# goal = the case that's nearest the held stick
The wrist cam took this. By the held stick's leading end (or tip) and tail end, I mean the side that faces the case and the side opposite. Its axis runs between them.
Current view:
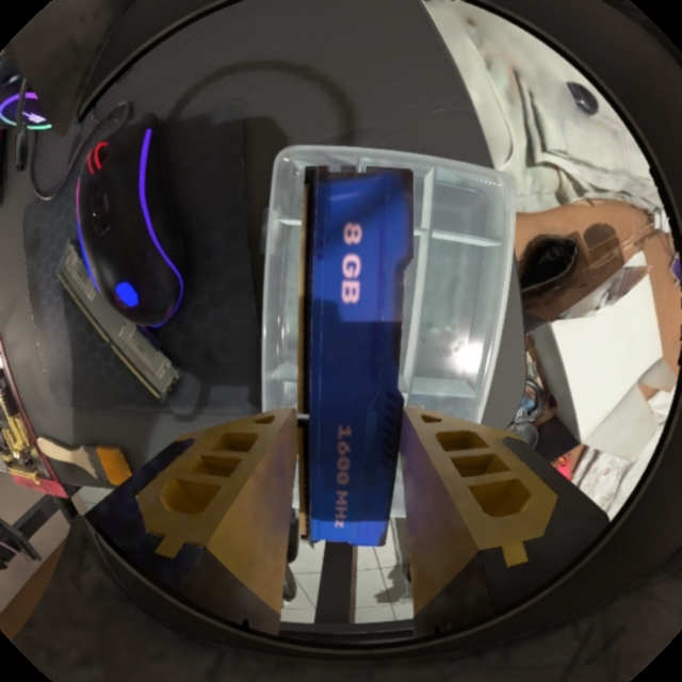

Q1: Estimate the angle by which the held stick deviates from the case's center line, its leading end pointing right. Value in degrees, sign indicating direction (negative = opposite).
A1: -0.6

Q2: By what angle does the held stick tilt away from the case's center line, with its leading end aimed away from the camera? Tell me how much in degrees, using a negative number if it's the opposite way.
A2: 6.2

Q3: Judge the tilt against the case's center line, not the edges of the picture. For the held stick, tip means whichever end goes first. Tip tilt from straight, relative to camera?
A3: 6.2° away from the camera.

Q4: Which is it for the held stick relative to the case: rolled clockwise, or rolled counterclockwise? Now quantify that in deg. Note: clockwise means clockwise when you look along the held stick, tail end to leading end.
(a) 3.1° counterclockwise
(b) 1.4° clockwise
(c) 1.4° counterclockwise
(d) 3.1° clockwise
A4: a

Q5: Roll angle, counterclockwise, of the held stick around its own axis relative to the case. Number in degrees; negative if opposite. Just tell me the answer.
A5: 3.1

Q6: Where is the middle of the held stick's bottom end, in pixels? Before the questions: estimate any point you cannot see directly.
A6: (358, 380)

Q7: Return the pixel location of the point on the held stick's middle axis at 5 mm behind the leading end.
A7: (358, 384)

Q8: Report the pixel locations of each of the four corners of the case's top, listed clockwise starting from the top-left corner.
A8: (275, 143), (519, 174), (448, 519), (265, 504)

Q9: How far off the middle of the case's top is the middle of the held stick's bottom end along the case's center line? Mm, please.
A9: 13.0 mm

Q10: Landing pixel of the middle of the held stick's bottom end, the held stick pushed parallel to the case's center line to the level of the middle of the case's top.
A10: (358, 366)
